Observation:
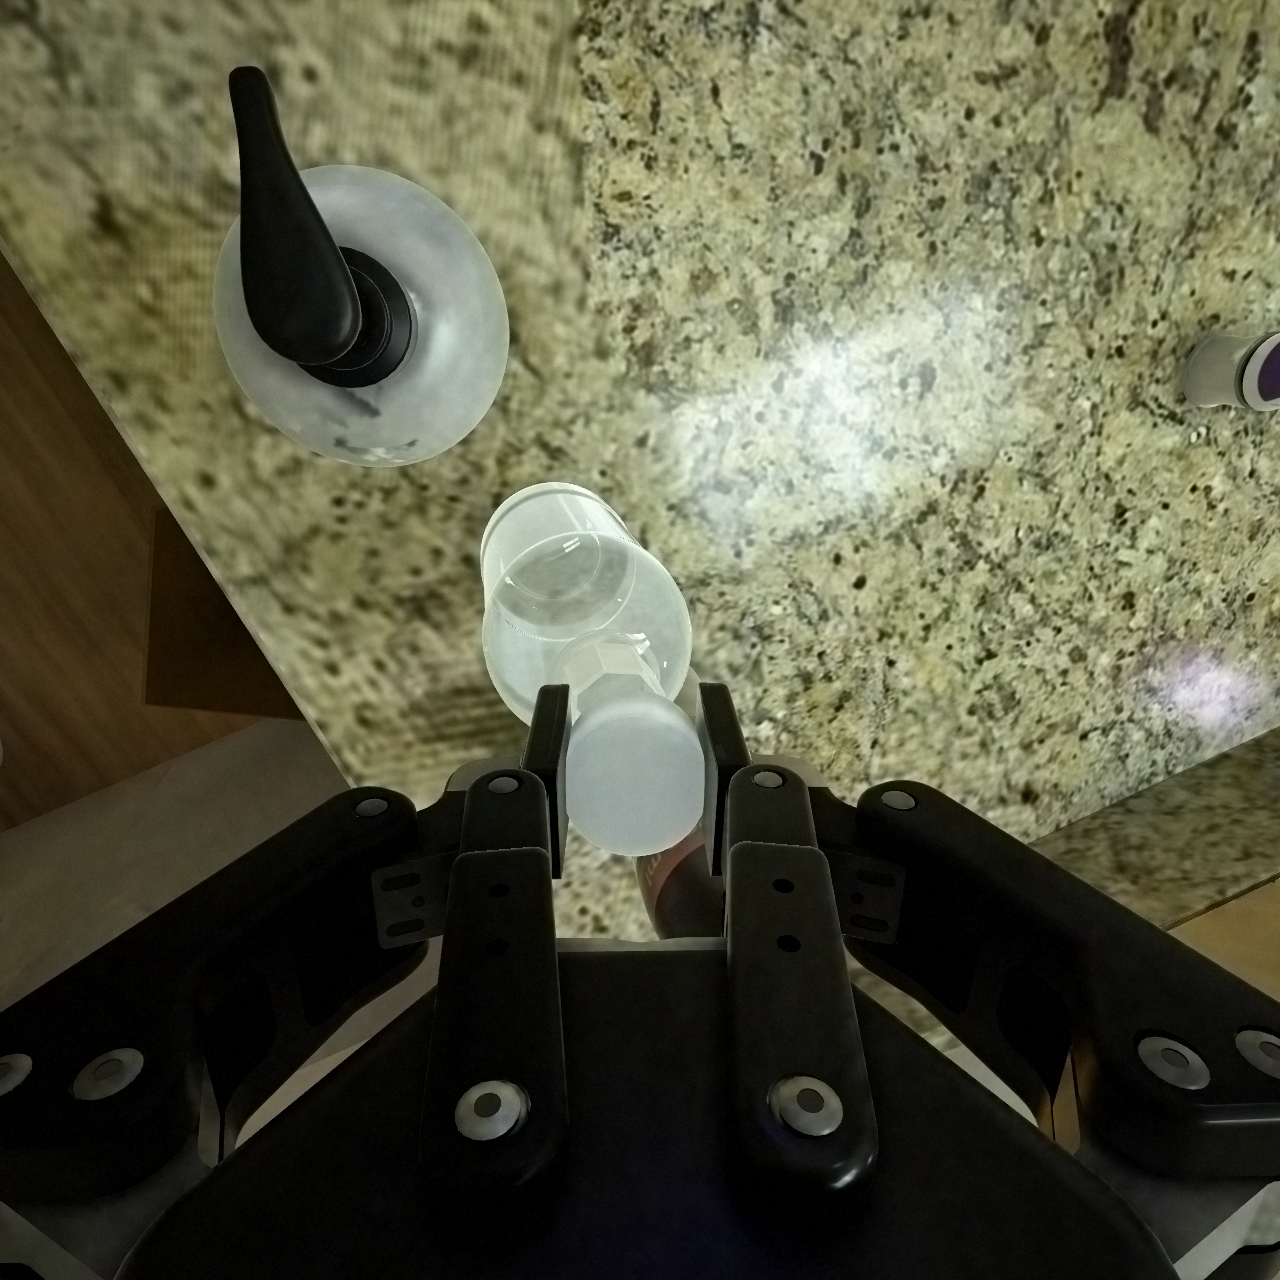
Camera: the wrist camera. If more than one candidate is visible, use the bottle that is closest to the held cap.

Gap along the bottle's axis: 16.8 mm

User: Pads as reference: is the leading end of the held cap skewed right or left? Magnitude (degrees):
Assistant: 0°
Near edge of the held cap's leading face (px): (610, 693)

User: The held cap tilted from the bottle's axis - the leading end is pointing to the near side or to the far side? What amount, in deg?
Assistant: 13° to the far side

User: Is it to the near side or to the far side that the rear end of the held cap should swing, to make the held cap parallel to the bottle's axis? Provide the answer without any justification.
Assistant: Far side
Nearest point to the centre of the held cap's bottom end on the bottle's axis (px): (631, 747)
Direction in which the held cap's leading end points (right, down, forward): [-0.03, -0.18, 0.98]
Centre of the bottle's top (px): (617, 712)
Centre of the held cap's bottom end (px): (633, 756)
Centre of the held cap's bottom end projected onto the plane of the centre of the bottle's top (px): (619, 721)
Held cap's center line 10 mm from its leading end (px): (634, 772)

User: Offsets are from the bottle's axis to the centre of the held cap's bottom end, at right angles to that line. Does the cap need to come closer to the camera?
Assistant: Yes.

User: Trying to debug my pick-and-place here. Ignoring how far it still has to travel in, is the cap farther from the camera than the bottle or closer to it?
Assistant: Farther
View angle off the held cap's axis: 19°
